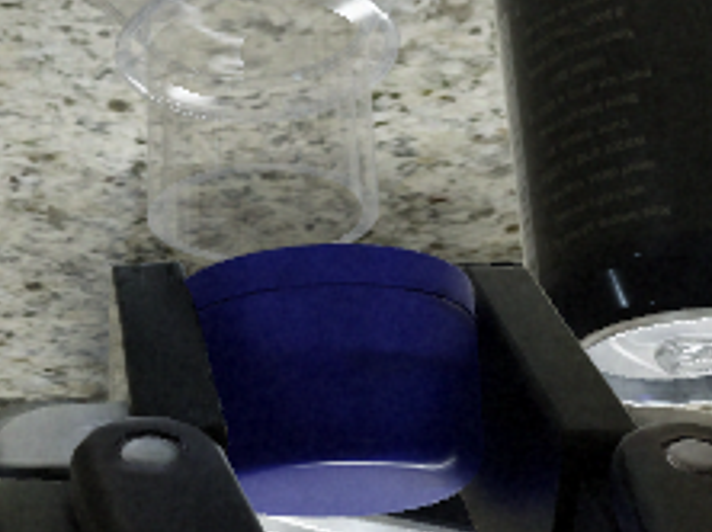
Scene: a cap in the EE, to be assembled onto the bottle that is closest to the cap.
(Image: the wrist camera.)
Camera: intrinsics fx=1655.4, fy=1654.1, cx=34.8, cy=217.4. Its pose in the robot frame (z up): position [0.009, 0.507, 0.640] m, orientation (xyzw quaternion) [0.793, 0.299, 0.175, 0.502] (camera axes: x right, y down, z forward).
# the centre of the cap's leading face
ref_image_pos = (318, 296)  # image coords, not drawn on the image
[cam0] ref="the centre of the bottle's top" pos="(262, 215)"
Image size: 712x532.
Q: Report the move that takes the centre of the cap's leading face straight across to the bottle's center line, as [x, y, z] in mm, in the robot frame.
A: [3.9, -10.5, 0.0]
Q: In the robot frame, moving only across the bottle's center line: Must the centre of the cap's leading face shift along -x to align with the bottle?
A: no
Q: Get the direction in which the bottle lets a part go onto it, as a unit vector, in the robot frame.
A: [0.00, 0.00, -1.00]
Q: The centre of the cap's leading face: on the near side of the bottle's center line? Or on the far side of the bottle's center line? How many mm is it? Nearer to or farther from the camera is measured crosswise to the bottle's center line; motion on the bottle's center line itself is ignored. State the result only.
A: 9.8 mm to the near side
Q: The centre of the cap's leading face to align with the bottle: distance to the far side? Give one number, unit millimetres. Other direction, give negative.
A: +9.8
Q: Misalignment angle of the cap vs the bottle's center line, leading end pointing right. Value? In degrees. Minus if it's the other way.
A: -1
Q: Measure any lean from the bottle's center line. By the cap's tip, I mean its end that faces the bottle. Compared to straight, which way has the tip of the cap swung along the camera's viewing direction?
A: Toward the camera
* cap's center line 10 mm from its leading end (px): (324, 392)
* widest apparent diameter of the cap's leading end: 303 px
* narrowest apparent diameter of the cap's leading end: 100 px
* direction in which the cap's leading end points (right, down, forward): [0.01, -0.92, 0.38]
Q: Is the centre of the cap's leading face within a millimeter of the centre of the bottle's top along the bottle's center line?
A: no
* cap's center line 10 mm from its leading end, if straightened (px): (323, 391)
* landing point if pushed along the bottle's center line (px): (311, 172)
